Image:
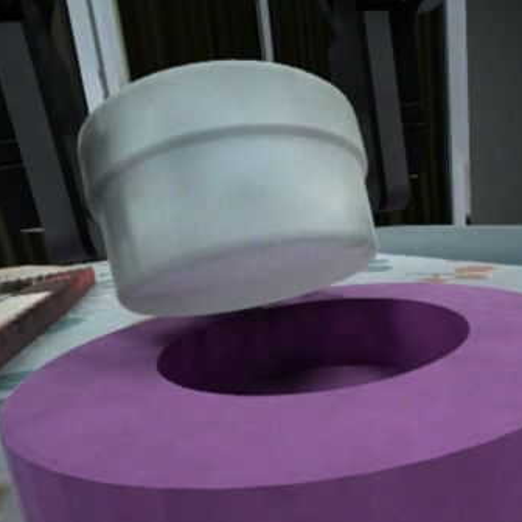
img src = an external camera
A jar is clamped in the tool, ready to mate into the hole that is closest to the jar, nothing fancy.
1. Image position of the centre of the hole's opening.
(317, 332)
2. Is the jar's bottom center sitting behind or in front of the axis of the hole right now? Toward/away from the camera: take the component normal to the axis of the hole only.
Behind
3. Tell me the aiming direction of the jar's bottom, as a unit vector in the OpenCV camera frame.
[0.25, 0.96, -0.10]
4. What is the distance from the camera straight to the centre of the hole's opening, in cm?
9.5 cm
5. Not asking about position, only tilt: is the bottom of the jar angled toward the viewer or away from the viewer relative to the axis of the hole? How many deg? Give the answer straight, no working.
20° toward
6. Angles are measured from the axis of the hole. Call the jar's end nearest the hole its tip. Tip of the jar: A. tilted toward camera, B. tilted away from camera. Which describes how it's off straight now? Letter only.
A
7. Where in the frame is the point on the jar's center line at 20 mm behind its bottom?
(236, 191)
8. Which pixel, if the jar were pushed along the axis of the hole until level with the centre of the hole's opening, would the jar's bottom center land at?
(265, 329)
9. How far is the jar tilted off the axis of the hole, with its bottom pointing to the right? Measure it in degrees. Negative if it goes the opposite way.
6
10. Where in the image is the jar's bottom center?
(259, 285)
